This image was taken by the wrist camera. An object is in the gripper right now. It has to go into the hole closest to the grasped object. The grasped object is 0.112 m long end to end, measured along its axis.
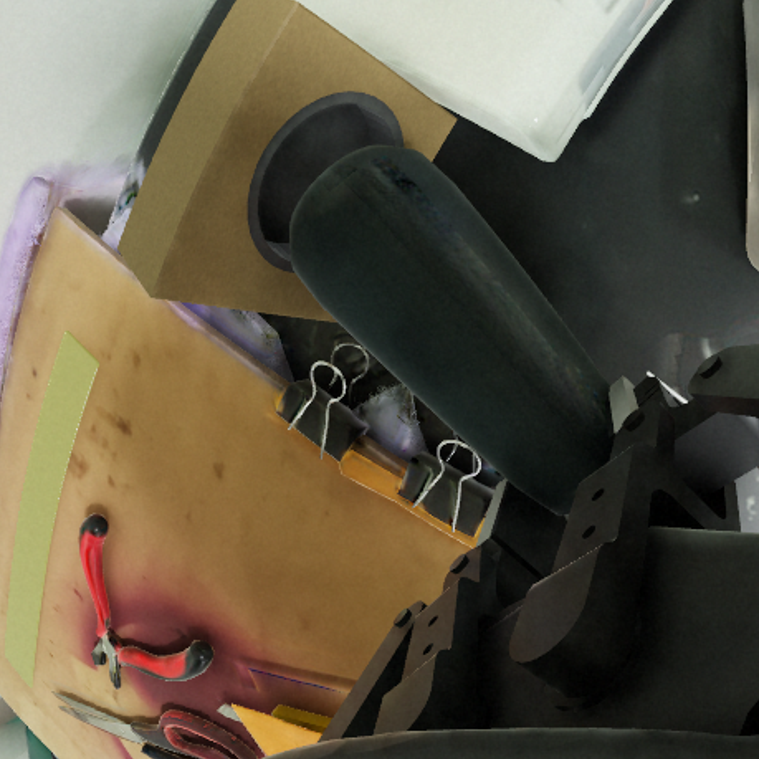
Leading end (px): [343, 195]
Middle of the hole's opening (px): [331, 186]
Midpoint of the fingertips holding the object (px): [584, 464]
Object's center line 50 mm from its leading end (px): [451, 317]
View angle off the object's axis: 62.5°
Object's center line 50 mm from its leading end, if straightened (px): [460, 275]
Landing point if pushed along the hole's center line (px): [330, 187]
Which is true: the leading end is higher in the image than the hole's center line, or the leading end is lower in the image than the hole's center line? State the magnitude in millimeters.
Lower, 0.4 mm
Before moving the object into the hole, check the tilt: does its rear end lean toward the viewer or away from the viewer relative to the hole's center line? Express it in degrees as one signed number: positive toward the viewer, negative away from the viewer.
-16.0
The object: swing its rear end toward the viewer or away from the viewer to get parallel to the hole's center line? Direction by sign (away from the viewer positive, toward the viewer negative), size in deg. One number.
-16.0
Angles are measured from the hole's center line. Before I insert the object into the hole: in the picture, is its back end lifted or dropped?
Dropped
